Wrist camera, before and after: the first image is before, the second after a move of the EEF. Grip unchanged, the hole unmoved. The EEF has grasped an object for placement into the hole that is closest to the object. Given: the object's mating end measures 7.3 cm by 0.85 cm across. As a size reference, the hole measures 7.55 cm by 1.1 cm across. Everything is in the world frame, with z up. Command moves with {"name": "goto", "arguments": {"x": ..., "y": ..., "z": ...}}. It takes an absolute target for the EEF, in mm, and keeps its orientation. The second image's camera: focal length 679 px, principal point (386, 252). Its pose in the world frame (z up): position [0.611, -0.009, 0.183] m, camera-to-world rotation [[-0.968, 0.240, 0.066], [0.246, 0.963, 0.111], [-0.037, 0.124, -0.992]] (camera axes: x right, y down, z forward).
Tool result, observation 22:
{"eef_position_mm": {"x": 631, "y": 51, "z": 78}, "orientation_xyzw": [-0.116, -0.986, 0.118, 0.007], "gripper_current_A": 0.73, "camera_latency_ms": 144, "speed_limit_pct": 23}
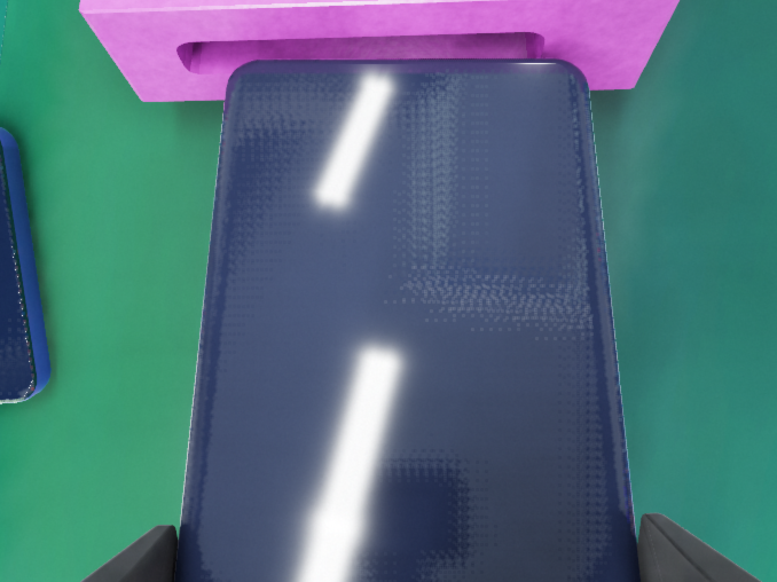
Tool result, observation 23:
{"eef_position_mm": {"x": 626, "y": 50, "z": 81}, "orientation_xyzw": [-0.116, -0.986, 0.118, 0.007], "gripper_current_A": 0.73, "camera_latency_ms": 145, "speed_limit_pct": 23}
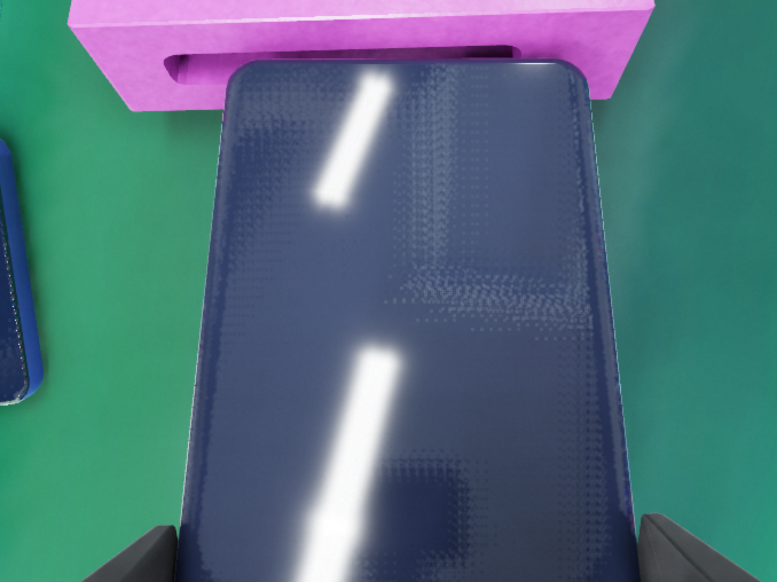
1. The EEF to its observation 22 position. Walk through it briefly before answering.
Now at {"x": 626, "y": 50, "z": 81}
Move by {"x": 5, "y": 1, "z": -3}
x: 626 + 5 = 631
y: 50 + 1 = 51
z: 81 - 3 = 78
So: {"name": "goto", "arguments": {"x": 631, "y": 51, "z": 78}}
